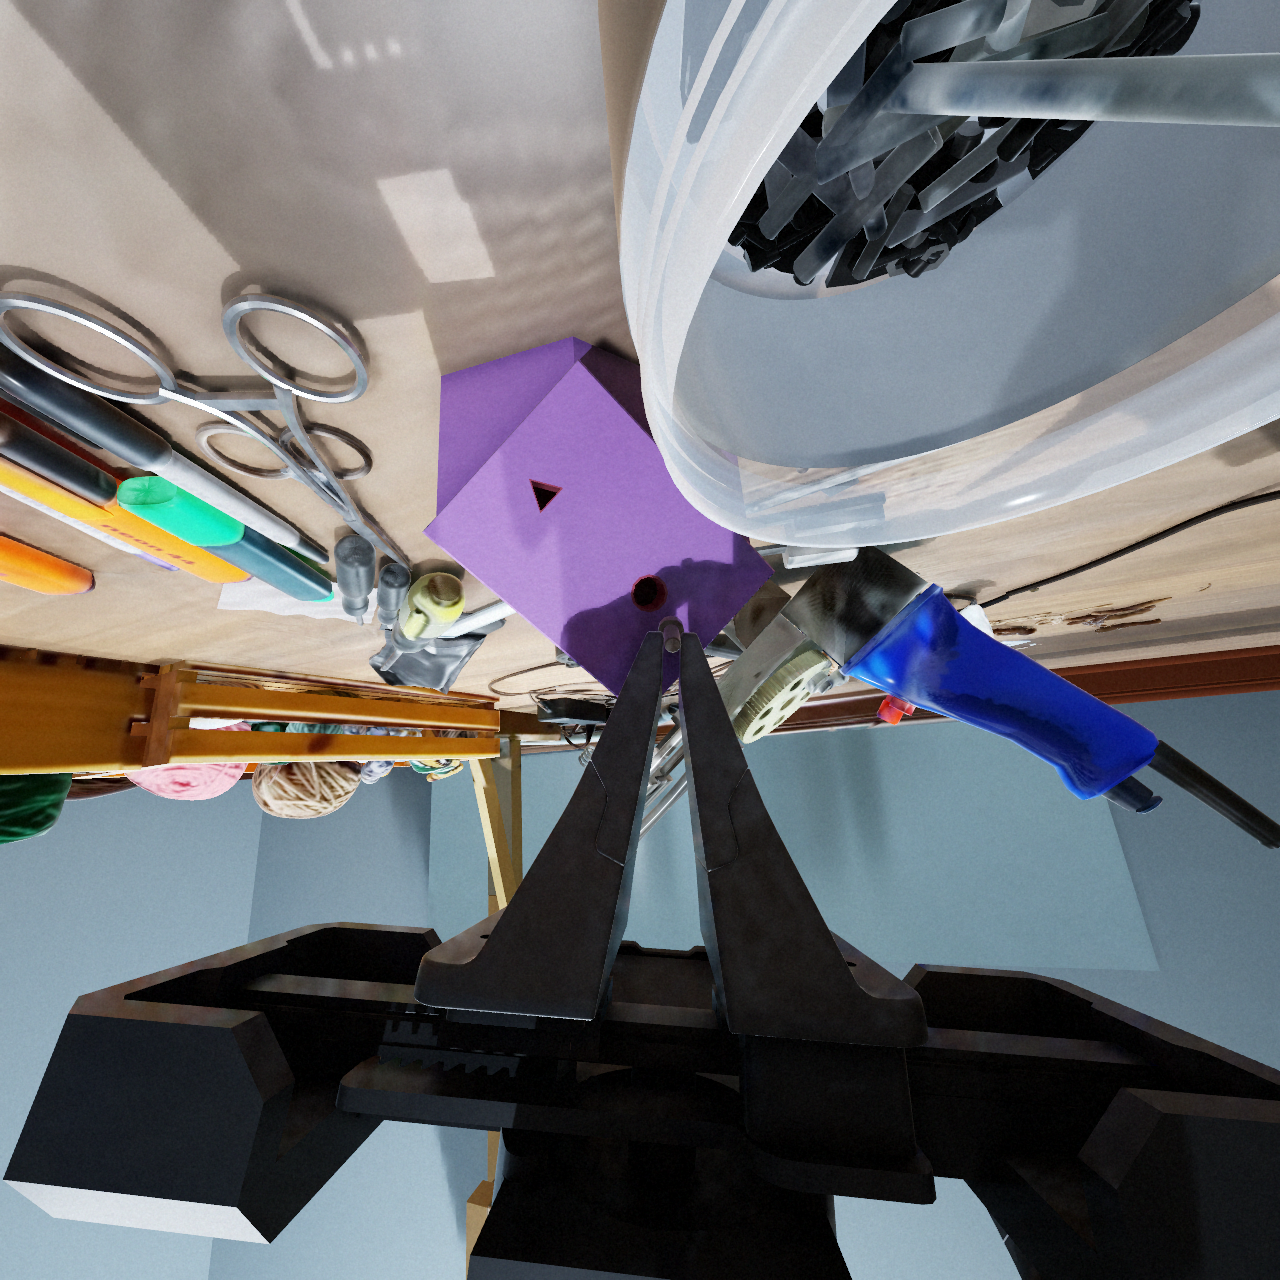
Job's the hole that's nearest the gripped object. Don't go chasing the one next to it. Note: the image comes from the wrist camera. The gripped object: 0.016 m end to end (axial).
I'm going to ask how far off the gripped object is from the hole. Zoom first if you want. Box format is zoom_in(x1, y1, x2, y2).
zoom_in(600, 550, 740, 690)
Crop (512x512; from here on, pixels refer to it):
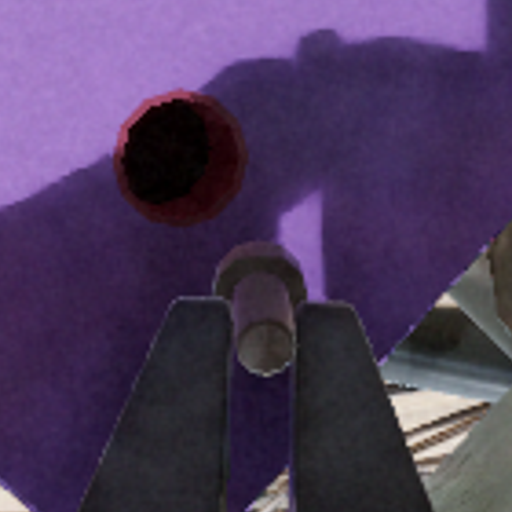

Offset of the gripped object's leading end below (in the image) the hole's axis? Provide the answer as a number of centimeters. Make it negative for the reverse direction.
0.82

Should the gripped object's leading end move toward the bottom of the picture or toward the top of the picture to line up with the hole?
up

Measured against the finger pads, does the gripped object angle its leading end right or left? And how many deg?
2° left

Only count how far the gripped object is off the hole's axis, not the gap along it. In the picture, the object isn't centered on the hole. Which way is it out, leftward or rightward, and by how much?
Rightward, 3.6 mm

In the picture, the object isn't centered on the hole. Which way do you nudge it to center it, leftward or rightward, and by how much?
Leftward, 3.6 mm

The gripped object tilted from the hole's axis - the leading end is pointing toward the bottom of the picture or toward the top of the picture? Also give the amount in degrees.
6° up

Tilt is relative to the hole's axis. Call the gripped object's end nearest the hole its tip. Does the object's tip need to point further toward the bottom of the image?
Yes

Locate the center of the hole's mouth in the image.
(180, 158)

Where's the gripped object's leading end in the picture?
(258, 282)

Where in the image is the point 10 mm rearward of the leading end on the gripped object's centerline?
(263, 320)

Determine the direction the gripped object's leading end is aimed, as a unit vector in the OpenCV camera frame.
[0.03, -0.28, 0.96]

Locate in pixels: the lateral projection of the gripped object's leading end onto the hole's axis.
(212, 171)

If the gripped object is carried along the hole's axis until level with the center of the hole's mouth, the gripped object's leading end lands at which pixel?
(224, 261)
